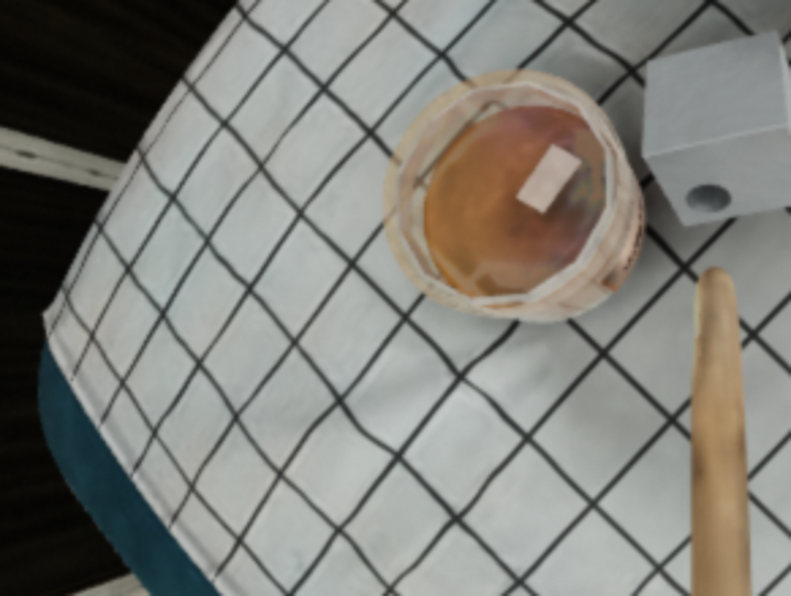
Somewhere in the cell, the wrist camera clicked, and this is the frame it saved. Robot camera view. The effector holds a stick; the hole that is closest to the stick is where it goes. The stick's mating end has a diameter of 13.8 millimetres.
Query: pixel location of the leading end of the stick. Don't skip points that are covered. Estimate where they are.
[714, 272]
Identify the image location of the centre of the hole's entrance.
[708, 199]
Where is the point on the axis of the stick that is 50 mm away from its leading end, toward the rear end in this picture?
[718, 424]
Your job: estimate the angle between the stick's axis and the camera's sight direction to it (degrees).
55 deg
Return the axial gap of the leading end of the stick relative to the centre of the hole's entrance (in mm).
29.3 mm
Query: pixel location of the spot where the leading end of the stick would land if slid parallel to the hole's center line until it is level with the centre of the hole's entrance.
[713, 197]
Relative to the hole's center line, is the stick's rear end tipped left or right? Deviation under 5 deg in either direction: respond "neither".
neither
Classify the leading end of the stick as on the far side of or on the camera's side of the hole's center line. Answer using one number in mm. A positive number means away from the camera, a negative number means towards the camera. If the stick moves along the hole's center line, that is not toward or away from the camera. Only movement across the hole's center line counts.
-0.8
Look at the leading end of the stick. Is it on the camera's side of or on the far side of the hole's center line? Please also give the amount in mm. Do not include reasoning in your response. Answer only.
Camera's side, 0.8 mm
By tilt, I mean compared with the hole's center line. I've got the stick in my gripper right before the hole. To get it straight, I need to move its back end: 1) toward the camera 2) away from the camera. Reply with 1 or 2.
2
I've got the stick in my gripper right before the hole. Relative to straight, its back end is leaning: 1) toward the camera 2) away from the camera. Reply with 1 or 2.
1
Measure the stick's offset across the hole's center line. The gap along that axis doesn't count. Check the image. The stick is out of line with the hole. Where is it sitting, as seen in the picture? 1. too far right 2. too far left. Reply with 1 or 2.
1
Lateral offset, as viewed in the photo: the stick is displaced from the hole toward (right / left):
Right
